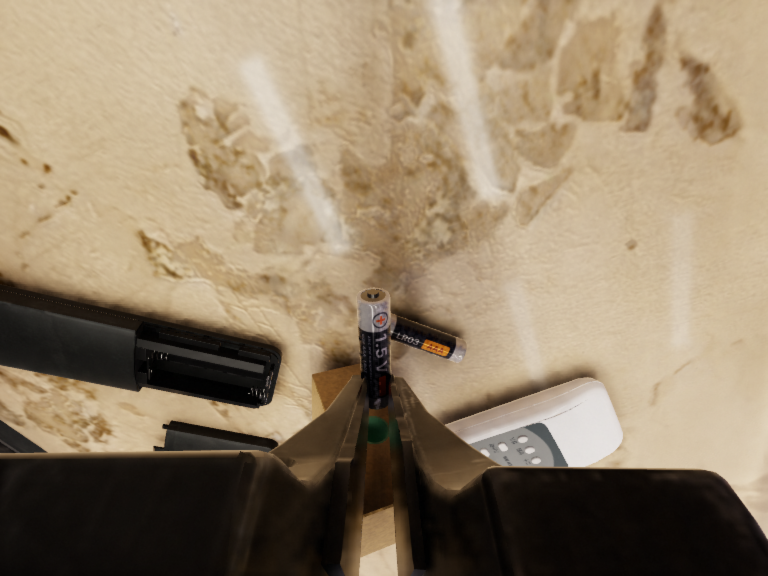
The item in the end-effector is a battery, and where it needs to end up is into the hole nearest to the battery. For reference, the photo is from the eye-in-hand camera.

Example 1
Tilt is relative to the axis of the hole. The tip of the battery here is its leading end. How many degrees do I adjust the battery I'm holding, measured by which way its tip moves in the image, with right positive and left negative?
-6.9°
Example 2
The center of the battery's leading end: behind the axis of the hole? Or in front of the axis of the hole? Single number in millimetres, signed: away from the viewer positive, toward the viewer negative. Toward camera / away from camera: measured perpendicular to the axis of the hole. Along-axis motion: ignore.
0.5
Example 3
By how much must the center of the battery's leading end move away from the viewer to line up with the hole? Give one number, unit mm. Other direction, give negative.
-0.5
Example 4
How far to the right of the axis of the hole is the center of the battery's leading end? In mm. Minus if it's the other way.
-0.3
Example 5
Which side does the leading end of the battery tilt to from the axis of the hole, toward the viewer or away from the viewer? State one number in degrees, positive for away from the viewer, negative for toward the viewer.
-4.5
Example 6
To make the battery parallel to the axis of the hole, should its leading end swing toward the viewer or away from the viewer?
away
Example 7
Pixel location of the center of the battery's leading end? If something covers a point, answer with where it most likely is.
[376, 399]
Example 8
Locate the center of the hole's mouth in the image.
[373, 429]
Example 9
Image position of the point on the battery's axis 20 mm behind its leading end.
[375, 355]
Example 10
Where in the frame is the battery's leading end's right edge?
[391, 400]
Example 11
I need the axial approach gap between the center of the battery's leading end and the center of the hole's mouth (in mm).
16.6
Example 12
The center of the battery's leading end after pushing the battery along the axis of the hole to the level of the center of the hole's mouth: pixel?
[373, 428]
